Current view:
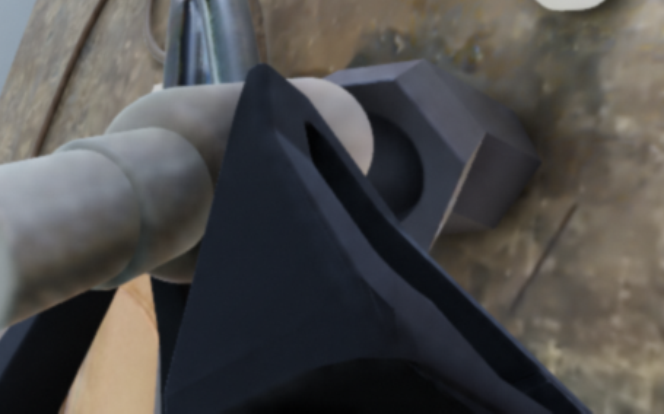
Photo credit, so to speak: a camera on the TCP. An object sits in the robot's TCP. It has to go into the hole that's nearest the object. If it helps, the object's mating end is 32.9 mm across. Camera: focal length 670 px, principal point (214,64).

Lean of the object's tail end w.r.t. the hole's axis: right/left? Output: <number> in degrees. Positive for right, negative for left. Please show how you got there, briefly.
Leading end at (311,140)
50 mm back along its center line: (228,168)
If it were straight, that would be at (217,205)
The difference has a component of 10.0 px right
At about 4.6 px/mm, that's 10.0 / 4.6 = 2.2 mm
Its tail end leans asin(2.2 / 50) = 3° that way, so its leading end points left
Final answer: +3
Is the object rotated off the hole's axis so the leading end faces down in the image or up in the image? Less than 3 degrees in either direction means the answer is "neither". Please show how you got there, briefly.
Leading end at (311,140)
50 mm back along its center line: (228,168)
If it were straight, that would be at (217,205)
The difference has a component of 38.1 px up in the image
At about 4.9 px/mm, that's 38.1 / 4.9 = 7.8 mm
Its tail end leans asin(7.8 / 50) = 9° that way, so its leading end points down in the image
Final answer: Down
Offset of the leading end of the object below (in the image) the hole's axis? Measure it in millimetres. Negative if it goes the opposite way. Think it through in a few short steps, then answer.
Leading end at (311,140), hole at (359,170)
Gap along the axis ≈ 11.6 mm
Pushed straight in, it lands at (327,130)
Its miss has a component of 35.4 px up in the image
Scale that way ≈ 3.53 px/mm
Offset = 35.4 / 3.53 = 10.0 mm
Final answer: -10.0
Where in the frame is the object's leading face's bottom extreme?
(307,202)
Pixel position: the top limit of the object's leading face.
(316,78)
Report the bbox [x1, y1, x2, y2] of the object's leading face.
[254, 78, 374, 203]
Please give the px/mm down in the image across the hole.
3.5
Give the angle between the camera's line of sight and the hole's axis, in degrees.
25
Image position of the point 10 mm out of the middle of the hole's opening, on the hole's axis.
(347,182)
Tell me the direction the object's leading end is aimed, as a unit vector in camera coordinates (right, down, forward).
[0.45, 0.00, 0.89]
